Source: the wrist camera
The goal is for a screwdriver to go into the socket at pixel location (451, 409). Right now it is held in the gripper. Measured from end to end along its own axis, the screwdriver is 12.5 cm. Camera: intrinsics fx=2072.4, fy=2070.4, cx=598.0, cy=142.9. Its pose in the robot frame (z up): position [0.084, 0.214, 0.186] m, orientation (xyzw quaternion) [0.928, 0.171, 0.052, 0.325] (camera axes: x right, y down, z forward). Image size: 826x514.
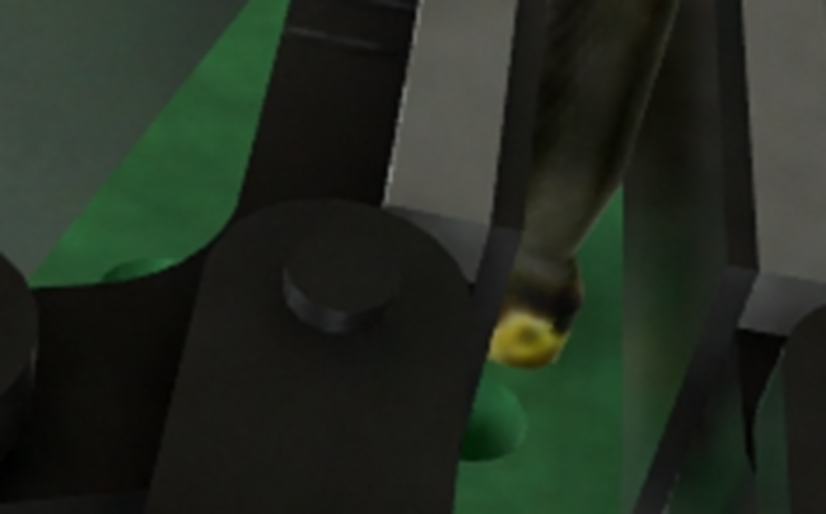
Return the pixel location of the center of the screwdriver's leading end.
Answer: [502, 336]

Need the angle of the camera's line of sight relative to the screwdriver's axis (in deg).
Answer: 45°

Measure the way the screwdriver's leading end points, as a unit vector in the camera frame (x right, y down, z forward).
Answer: [-0.22, 0.74, 0.64]

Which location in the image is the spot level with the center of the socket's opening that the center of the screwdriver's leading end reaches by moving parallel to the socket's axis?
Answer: [500, 341]

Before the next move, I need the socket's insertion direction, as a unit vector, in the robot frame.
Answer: [0.13, -0.99, 0.00]

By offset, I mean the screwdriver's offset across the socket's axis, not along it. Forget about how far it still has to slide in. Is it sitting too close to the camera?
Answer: No

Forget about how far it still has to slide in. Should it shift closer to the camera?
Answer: Yes

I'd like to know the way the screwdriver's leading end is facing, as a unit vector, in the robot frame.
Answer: [0.13, -0.99, -0.03]

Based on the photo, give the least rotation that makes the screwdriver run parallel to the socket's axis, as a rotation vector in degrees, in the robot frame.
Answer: [-2, 0, 0]
